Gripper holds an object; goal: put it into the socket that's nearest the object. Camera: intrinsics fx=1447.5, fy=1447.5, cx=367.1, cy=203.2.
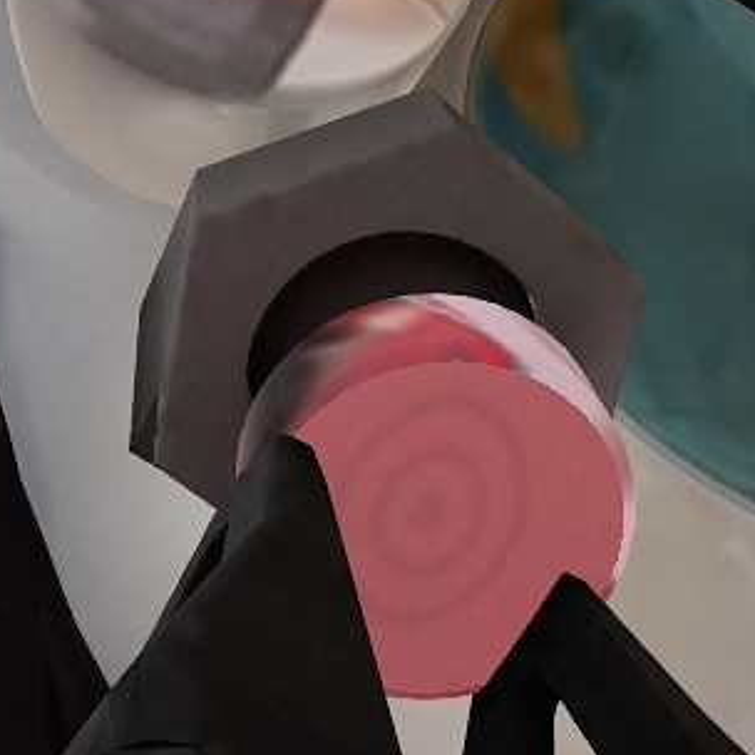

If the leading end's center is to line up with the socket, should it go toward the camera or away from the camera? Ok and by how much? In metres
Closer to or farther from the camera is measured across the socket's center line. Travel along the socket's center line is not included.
0.0065 m away
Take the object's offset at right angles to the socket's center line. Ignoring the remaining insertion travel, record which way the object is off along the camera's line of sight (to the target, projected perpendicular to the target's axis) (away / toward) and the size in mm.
Toward, 6.5 mm
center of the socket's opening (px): (400, 377)
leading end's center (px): (420, 461)
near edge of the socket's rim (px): (357, 238)
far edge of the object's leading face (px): (466, 612)
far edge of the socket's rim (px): (439, 508)
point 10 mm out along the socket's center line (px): (408, 404)
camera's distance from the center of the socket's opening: 22.7 cm
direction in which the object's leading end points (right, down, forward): [-0.10, -0.29, 0.95]
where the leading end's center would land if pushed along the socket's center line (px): (385, 342)
